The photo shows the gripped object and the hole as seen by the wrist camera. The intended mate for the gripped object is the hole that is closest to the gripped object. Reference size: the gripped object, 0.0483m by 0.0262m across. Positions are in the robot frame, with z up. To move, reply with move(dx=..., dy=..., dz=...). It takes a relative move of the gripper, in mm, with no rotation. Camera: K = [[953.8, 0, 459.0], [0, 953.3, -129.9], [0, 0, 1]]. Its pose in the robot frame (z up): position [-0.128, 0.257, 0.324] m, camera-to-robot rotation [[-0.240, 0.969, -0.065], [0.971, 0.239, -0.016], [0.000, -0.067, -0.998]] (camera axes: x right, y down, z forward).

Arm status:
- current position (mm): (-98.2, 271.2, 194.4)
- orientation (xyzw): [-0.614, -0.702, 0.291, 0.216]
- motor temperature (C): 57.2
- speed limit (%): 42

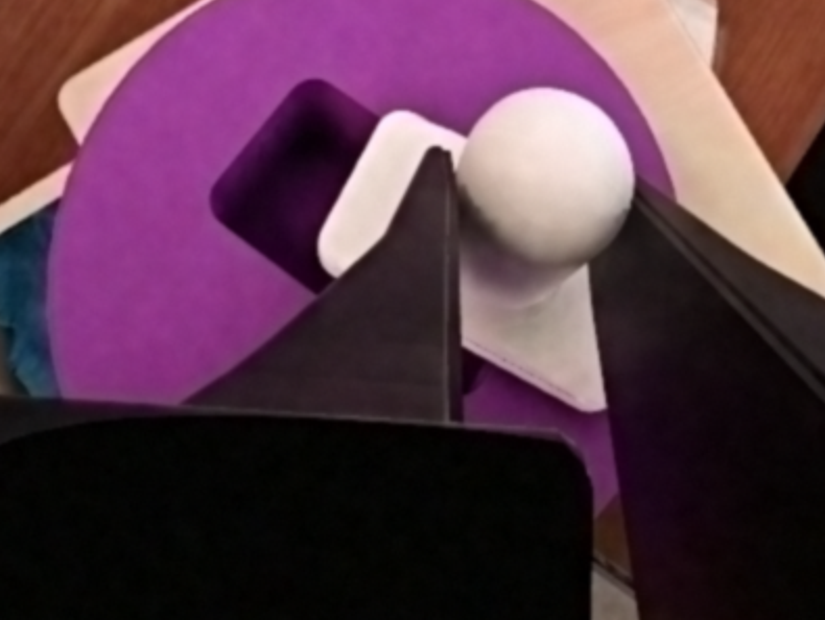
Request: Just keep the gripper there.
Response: move(dx=0.0, dy=0.0, dz=0.0)
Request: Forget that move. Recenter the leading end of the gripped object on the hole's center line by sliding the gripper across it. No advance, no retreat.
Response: move(dx=-1.0, dy=-17.2, dz=-0.7)
